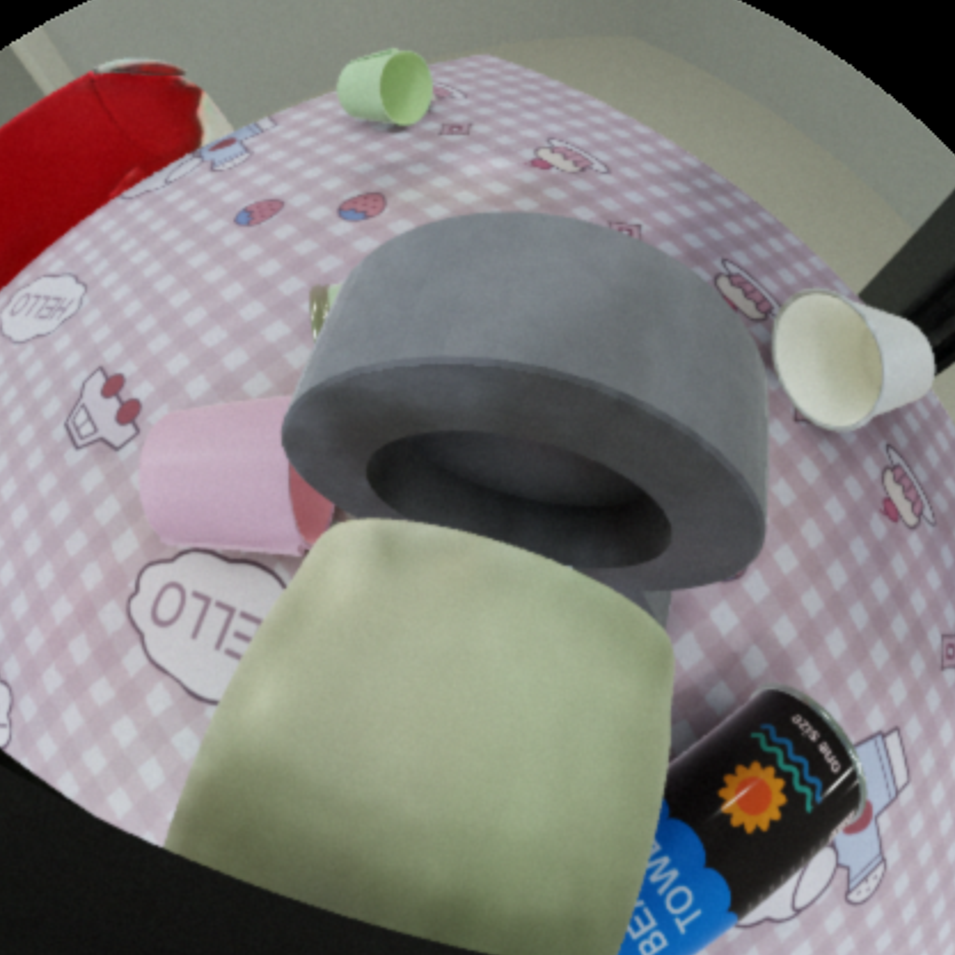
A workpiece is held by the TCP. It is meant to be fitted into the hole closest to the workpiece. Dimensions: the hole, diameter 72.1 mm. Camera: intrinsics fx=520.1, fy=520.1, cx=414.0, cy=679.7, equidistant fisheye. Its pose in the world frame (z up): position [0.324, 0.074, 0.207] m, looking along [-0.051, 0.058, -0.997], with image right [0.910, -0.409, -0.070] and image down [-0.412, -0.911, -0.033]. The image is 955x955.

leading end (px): (498, 595)
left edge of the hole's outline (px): (368, 483)
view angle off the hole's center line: 69°
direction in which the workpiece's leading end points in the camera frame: [0.33, -0.94, 0.01]
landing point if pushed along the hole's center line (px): (529, 456)

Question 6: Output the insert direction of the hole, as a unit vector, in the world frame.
[0.62, 0.78, 0.00]

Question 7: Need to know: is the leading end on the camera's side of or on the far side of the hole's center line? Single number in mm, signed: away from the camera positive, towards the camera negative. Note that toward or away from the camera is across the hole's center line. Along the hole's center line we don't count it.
-29.7

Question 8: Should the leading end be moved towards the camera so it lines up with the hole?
no

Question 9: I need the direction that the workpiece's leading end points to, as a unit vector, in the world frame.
[0.69, 0.72, 0.00]
